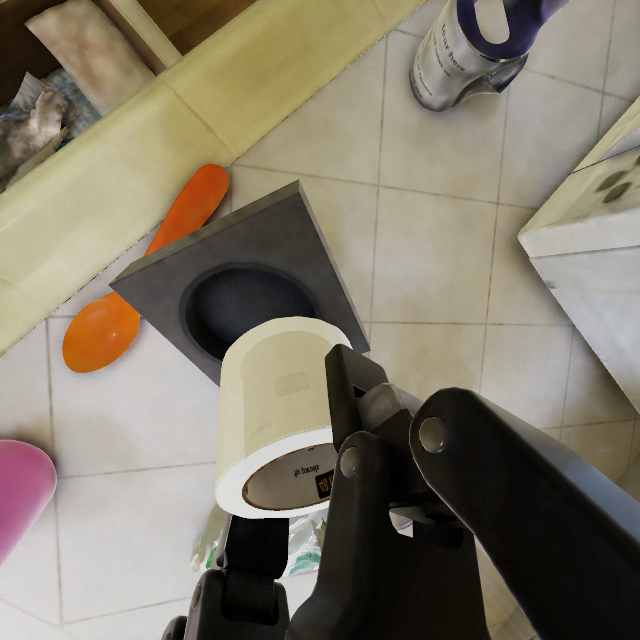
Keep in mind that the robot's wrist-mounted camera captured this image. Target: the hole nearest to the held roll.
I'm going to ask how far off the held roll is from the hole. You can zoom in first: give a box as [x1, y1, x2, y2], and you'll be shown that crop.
[130, 190, 450, 510]
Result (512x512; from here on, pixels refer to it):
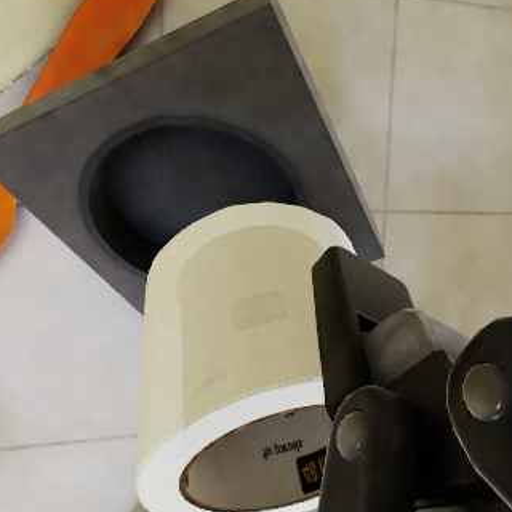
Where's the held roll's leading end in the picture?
(255, 284)
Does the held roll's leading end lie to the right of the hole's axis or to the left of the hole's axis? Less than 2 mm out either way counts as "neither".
Right
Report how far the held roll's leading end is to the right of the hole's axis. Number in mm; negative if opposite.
18.6
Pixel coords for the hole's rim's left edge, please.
(87, 205)
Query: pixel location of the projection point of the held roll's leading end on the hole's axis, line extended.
(188, 257)
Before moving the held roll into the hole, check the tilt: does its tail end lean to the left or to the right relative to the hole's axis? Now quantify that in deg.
10 degrees right
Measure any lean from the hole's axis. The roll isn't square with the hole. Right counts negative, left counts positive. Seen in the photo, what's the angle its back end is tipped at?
-10°
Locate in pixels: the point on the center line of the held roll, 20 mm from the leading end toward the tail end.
(268, 344)
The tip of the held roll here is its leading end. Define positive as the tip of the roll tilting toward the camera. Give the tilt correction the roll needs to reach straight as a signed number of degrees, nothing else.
2
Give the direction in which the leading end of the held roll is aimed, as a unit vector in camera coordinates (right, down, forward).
[-0.23, -0.60, 0.76]
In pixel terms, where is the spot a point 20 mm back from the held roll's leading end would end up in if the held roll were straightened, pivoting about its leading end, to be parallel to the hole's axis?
(253, 346)
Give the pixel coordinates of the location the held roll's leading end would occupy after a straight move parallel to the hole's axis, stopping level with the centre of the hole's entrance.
(257, 244)
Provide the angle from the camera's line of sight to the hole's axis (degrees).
40
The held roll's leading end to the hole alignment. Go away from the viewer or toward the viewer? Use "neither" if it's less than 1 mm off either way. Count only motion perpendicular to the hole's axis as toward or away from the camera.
Toward
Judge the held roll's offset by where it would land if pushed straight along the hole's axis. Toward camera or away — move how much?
8.3 mm toward the camera.
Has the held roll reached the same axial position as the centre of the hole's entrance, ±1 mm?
No
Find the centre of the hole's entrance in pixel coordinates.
(197, 216)
